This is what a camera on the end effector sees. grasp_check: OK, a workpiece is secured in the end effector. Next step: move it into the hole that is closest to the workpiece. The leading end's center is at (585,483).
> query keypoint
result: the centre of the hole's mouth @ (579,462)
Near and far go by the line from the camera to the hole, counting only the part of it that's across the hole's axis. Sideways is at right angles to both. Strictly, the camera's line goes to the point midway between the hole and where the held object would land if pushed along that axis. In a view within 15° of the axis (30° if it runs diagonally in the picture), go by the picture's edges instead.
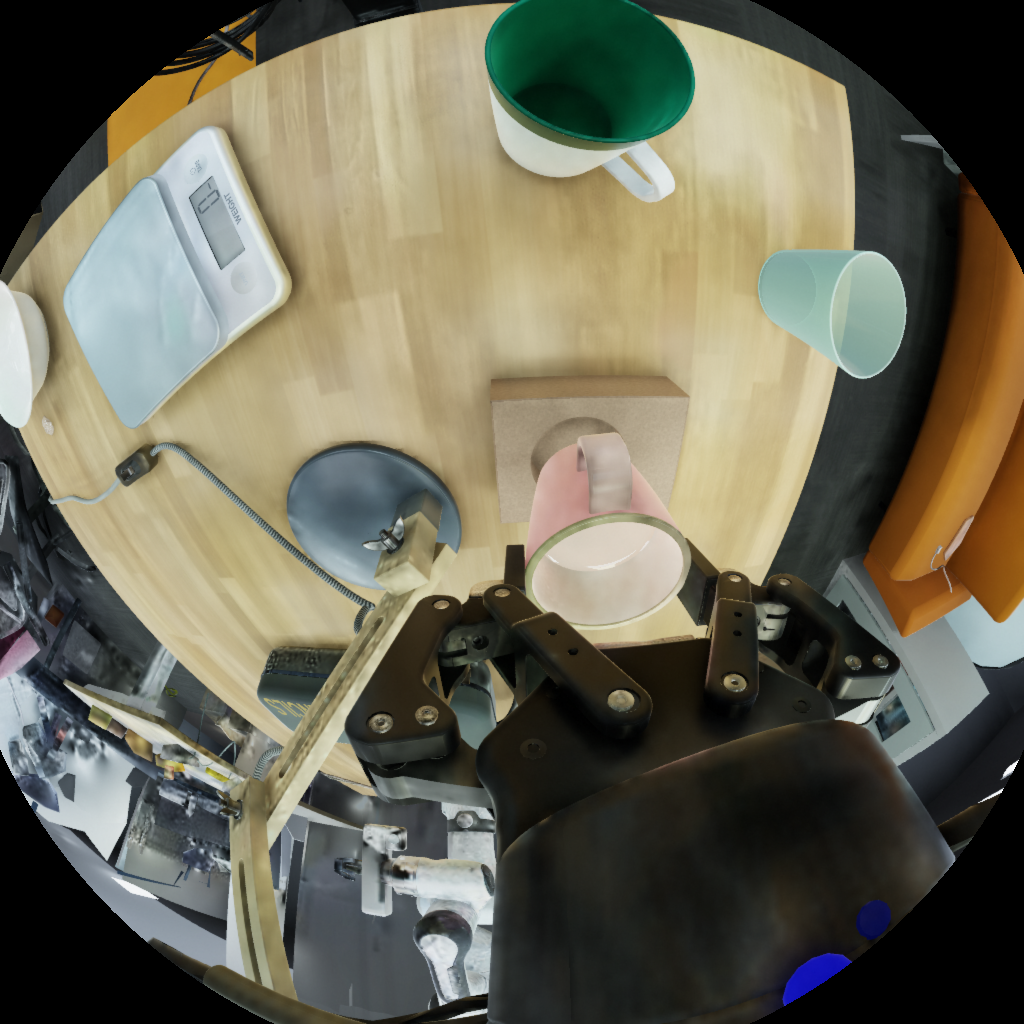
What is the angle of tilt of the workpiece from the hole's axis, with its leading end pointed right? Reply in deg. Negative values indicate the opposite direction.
+3
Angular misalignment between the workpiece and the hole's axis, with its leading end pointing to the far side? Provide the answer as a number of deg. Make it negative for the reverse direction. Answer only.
0
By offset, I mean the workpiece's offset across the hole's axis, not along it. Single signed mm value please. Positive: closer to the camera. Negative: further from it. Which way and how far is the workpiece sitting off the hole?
12
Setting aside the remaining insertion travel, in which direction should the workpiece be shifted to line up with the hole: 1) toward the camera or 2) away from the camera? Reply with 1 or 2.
2
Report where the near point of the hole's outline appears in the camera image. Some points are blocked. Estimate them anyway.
(564,420)
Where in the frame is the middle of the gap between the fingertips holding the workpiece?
(597,556)
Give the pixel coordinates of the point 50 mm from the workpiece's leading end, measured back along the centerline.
(602,552)
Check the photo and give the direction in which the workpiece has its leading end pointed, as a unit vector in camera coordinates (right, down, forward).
[0.01, -0.63, 0.78]
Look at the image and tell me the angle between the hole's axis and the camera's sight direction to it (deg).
32°
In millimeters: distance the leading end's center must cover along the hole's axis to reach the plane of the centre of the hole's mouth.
40 mm
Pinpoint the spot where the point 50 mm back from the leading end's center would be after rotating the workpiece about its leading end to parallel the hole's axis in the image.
(608,550)
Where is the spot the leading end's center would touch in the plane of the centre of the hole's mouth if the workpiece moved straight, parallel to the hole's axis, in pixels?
(572,446)
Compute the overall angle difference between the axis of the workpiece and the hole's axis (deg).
3°
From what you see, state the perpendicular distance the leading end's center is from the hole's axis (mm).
12 mm
